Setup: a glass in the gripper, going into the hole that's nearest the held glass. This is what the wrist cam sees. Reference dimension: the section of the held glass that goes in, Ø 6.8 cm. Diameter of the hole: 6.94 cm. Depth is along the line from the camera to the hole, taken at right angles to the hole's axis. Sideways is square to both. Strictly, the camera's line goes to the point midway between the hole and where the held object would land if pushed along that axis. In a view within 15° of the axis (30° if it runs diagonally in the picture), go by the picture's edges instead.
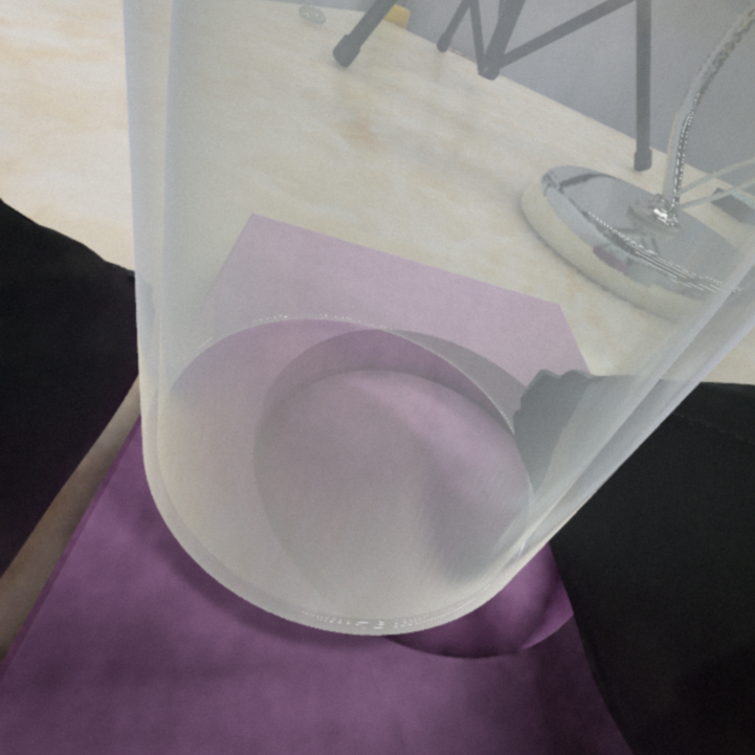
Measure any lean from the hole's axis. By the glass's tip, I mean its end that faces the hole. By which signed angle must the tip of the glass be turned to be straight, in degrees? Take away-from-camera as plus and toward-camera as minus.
+5°
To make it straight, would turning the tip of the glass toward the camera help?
No
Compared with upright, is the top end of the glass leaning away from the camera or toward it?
away
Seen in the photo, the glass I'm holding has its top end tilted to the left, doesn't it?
Yes
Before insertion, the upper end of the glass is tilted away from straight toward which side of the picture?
Left
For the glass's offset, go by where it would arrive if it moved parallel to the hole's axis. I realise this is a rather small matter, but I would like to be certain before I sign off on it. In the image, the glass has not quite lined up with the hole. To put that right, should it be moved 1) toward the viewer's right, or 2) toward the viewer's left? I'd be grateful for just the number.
1
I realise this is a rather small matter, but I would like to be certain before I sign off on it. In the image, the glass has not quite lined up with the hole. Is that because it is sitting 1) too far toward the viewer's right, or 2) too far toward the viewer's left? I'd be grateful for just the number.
2
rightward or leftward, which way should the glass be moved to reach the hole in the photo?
rightward
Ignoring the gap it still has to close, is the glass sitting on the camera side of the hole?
Yes
